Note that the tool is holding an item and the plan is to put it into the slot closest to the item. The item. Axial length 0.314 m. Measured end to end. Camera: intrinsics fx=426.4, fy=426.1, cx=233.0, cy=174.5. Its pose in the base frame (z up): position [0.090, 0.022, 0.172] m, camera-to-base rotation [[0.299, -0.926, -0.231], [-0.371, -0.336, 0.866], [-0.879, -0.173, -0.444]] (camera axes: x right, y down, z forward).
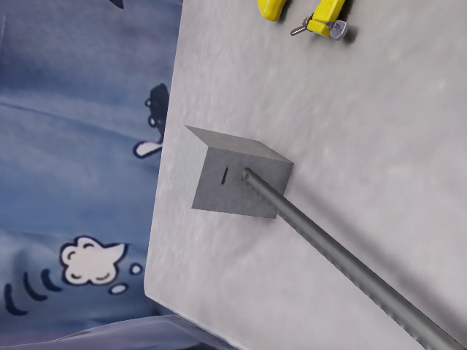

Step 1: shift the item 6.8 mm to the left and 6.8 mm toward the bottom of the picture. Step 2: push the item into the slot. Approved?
No. Tilt the item's tail end 5° to the left and 6° toward the top of the picture, pivoting on its leading end. Then make that move, and push it straight in.

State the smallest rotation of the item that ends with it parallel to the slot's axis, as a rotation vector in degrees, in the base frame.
[-7, 0, 4]

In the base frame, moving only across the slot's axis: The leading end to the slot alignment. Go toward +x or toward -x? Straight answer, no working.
-x

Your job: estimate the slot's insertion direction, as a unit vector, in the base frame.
[0.00, 1.00, 0.00]

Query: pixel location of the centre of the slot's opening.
(225, 176)

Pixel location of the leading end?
(242, 171)

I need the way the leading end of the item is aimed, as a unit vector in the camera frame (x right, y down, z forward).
[-0.46, -0.42, 0.79]

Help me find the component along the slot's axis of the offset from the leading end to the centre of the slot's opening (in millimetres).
13.8

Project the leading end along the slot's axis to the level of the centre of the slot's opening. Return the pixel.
(234, 165)

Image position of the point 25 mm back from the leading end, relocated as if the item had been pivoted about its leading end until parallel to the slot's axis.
(259, 185)

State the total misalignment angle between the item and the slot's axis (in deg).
8
